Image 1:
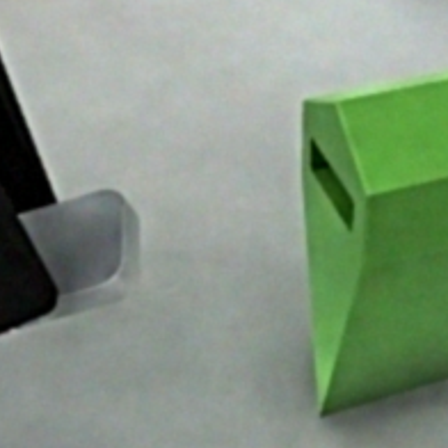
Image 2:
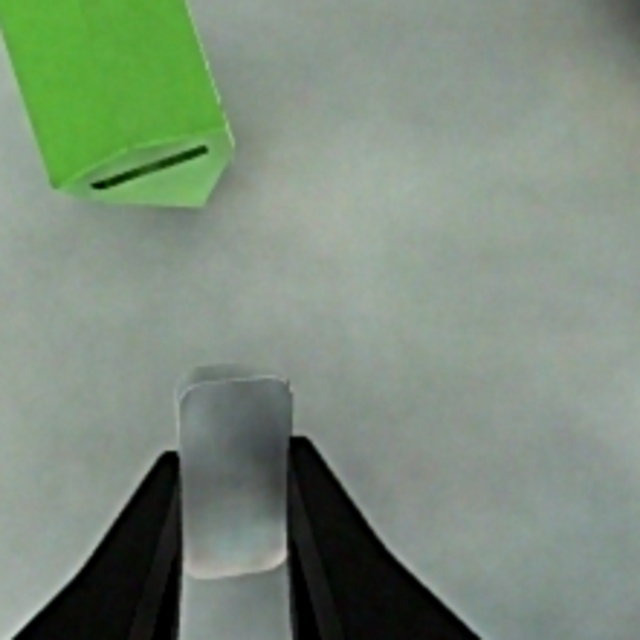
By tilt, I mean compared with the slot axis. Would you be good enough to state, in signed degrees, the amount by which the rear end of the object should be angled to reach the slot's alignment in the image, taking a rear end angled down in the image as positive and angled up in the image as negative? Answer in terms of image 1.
-3°

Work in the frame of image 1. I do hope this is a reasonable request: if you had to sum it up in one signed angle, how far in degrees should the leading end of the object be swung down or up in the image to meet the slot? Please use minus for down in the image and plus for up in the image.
-3°

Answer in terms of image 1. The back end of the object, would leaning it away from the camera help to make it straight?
No

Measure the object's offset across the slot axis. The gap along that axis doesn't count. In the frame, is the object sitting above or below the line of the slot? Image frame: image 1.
Below

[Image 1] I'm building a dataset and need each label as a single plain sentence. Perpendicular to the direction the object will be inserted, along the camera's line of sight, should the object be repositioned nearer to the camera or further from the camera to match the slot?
It should be repositioned further from the camera.

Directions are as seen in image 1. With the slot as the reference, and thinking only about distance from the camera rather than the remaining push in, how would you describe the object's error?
Closer to the camera than the target

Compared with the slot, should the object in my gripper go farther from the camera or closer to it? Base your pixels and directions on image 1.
It should go farther from the camera.
